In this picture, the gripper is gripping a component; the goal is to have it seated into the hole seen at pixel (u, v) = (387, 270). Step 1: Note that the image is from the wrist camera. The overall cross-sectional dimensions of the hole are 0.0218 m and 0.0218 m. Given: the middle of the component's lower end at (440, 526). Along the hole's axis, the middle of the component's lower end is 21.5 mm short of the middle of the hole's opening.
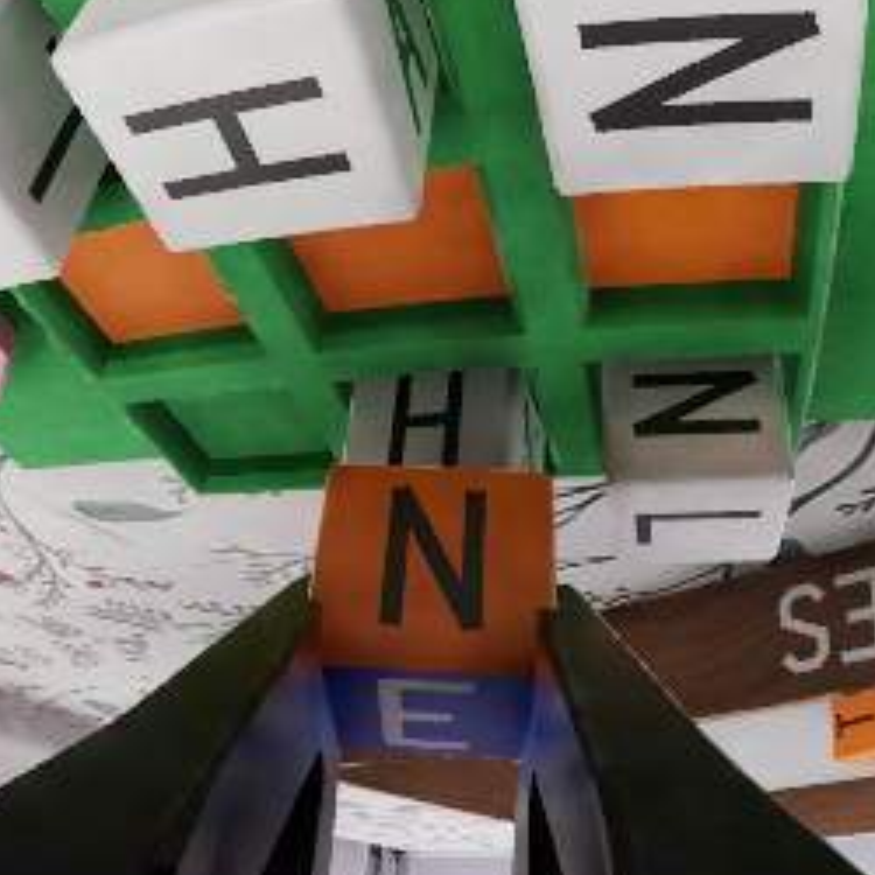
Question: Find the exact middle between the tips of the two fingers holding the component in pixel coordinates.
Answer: (432, 641)
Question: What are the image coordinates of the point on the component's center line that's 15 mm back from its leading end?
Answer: (431, 665)
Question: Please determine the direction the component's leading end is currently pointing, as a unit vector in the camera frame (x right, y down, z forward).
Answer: [0.07, -0.82, 0.57]
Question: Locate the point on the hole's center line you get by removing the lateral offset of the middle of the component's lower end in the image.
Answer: (359, 456)
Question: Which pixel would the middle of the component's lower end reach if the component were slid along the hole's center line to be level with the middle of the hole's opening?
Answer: (455, 350)
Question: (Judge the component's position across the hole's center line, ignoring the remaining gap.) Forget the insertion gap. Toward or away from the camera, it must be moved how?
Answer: Toward the camera
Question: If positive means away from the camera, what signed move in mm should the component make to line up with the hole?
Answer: -11.6 mm
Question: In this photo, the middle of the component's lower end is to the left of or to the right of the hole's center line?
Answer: right
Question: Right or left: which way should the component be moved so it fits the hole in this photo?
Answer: left
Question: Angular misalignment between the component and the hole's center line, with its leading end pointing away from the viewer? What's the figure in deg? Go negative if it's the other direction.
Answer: +9.5
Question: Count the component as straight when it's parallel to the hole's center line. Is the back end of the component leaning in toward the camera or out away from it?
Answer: toward
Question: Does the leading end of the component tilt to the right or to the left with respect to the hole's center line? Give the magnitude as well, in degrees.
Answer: left, 0.8 degrees
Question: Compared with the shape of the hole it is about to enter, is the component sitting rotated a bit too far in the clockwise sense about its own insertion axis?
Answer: Yes
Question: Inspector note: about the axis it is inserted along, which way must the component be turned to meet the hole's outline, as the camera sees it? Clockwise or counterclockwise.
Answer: counterclockwise
